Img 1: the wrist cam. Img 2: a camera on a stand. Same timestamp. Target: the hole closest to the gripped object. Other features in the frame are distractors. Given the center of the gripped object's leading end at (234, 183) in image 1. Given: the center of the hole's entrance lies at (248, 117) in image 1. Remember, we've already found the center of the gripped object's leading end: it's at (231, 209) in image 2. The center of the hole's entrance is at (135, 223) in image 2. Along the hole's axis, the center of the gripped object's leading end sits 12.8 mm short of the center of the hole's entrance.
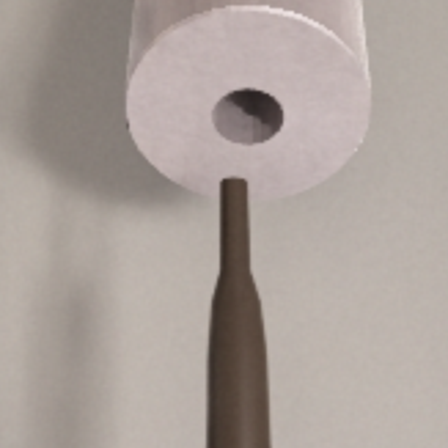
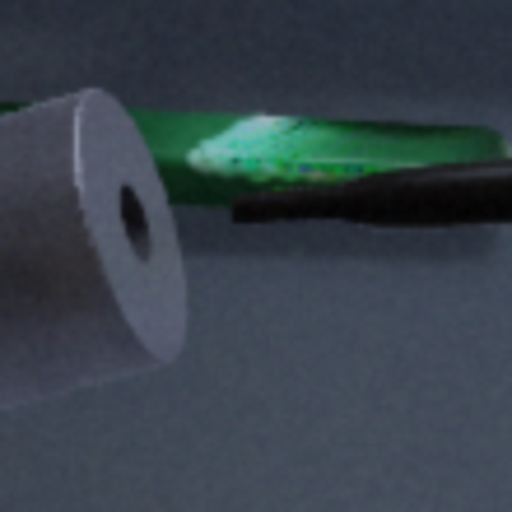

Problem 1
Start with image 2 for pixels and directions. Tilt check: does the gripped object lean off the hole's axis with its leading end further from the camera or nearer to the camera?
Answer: Nearer
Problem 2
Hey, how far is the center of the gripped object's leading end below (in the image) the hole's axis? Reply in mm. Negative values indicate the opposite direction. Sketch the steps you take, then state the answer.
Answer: Leading end at (231, 209), hole at (135, 223)
Gap along the axis ≈ 12.8 mm
Pushed straight in, it lands at (136, 236)
Its miss has a component of 12.5 px toward the bottom of the picture
Scale that way ≈ 7.83 px/mm
Offset = 12.5 / 7.83 = 1.6 mm
Answer: 1.6
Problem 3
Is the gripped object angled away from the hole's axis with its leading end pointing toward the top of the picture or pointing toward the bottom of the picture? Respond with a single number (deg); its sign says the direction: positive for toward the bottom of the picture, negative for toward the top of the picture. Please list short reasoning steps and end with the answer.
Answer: Leading end at (231, 209)
30 mm back along its center line: (465, 194)
If it were straight, that would be at (457, 144)
The difference has a component of 51.3 px toward the bottom of the picture
At about 7.92 px/mm, that's 51.3 / 7.92 = 6.5 mm
Its rear end leans asin(6.5 / 30) = 13° that way, so its leading end points toward the top of the picture
Answer: -13
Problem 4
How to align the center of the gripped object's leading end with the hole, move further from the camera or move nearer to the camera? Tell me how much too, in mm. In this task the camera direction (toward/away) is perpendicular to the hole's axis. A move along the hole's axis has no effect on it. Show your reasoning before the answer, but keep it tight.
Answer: Image 2: leading end at (231, 209), hole at (135, 223)
Image 1: leading end at (234, 183), hole at (248, 117)
Let g be the gap along the axis, d the offset away from image 2's camera, and s the offset downward in image 2
s ≈ 1.6 mm
In image 2 it looks 11.9 mm out along the axis: 0.96 g + 0.28 d = 11.9
In image 1 it looks -2.0 mm across the axis (right is positive): 0.73 d - 0.68 s = -2.0
Solving: g = 12.8 mm, d = -1.2 mm
Answer: 1.2 mm further
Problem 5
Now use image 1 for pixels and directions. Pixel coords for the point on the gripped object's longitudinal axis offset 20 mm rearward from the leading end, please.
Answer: (236, 319)
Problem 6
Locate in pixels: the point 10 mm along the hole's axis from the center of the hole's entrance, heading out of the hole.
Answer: (248, 167)
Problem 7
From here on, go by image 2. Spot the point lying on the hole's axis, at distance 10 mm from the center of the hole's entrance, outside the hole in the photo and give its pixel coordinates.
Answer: (209, 202)
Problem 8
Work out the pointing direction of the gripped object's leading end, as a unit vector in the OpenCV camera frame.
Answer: [-0.99, 0.05, -0.10]
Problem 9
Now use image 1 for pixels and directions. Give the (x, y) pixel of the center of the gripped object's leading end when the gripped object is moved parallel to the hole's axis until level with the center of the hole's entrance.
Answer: (234, 119)
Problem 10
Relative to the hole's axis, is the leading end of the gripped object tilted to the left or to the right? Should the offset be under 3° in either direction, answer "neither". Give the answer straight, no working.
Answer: neither
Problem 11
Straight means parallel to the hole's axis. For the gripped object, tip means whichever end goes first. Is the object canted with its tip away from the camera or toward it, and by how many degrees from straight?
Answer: Tip toward the camera, 18°
